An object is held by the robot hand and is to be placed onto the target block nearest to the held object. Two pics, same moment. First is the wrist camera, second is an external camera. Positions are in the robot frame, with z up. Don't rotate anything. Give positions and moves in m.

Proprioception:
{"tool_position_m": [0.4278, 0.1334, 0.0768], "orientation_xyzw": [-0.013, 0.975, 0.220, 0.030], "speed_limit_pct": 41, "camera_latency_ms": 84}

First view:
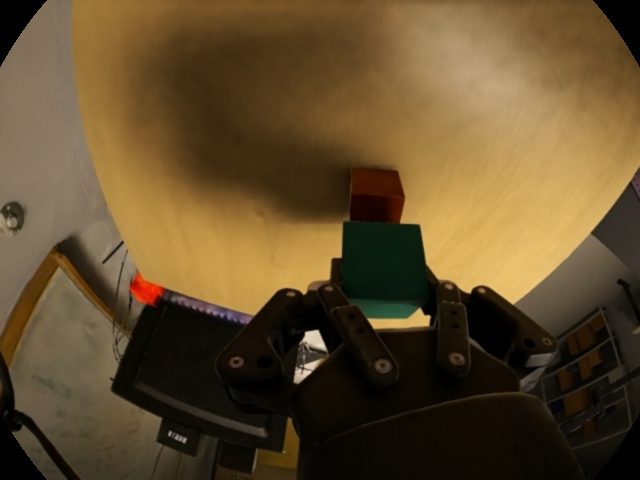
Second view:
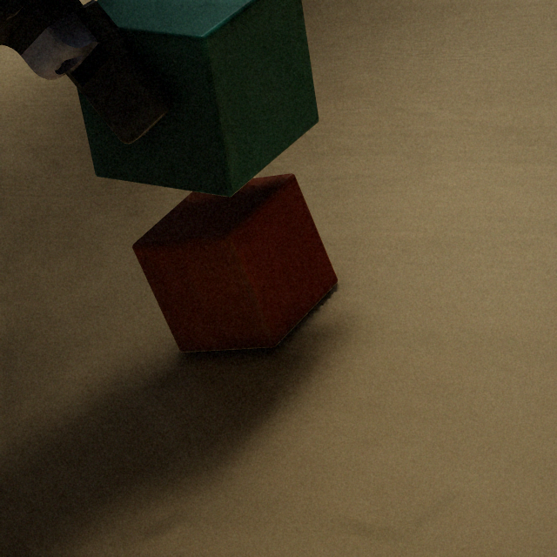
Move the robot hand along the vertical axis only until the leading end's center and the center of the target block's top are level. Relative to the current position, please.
[0.0000, 0.0000, -0.0188]
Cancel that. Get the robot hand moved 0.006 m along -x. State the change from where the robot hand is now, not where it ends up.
[-0.0060, 0.0000, 0.0000]
